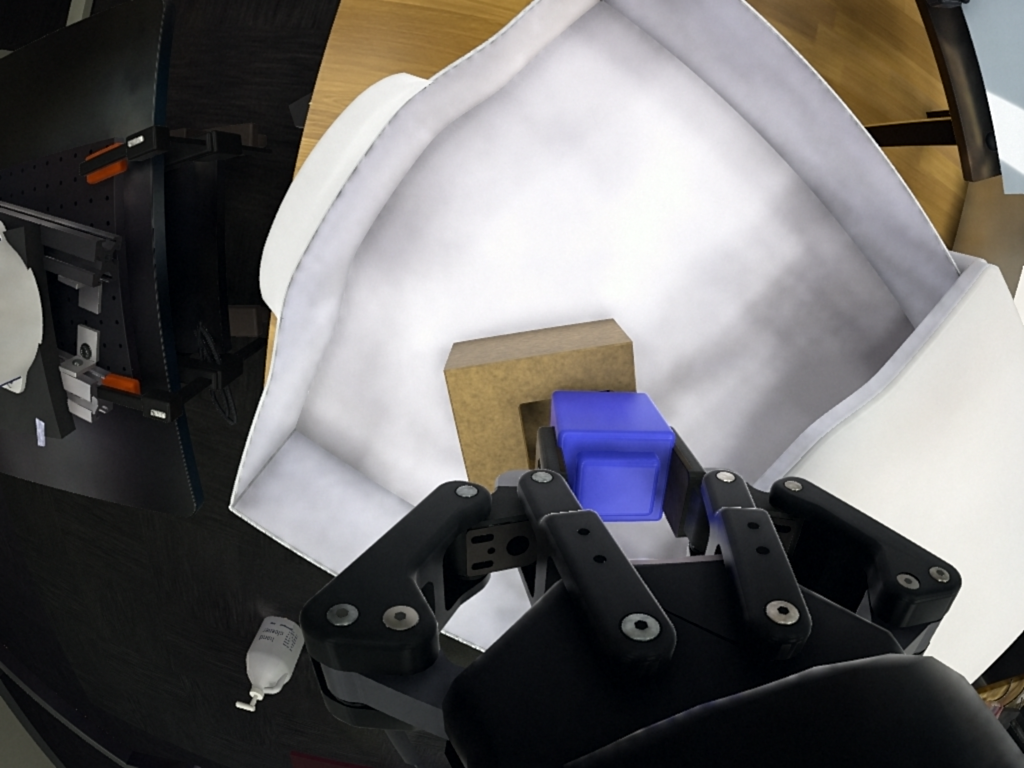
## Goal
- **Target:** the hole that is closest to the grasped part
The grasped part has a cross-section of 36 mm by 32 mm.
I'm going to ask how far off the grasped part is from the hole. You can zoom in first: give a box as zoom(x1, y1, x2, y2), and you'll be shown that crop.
zoom(460, 290, 740, 570)
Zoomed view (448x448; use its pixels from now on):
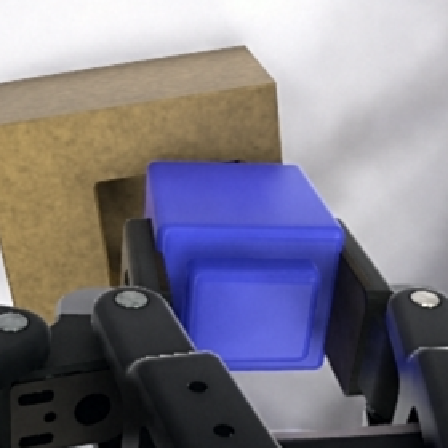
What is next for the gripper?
Tilt the grasped part's rear end 3° farther from the camera, pivoting on its leading end. Roll it 10° counterclockwise, as seen from its rear end. Shift the grasped part 10.0 mm left. Then guide it straight in.
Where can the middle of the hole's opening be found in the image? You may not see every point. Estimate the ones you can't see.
(178, 232)
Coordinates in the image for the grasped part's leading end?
(219, 224)
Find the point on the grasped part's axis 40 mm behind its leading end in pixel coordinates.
(247, 306)
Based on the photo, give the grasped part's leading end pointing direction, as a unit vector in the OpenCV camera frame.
[0.02, -0.31, 0.95]
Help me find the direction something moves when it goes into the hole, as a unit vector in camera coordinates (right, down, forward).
[-0.01, -0.35, 0.94]
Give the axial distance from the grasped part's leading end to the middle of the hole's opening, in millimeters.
3.1 mm
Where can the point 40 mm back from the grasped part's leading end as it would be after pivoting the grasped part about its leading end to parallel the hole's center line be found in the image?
(252, 315)
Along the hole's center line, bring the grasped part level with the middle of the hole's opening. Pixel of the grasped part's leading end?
(217, 219)
